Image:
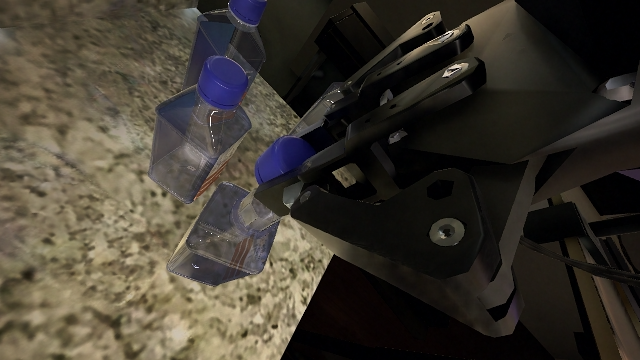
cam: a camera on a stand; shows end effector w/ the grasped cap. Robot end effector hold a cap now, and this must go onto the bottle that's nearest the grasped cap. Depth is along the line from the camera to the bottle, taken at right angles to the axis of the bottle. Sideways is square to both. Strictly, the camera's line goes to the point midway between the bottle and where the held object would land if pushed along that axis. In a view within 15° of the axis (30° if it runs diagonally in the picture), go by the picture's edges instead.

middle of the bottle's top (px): (269, 203)
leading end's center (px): (279, 175)
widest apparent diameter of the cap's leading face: 53 px
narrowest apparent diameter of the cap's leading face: 41 px
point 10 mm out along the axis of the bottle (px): (276, 197)
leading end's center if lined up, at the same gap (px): (280, 195)
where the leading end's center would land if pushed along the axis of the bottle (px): (269, 184)
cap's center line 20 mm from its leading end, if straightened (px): (296, 159)

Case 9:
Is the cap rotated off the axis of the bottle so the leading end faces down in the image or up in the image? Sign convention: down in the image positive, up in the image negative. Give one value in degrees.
-1.5

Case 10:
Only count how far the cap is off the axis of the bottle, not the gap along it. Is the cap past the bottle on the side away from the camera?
Yes

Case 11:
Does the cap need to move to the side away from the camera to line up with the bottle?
No
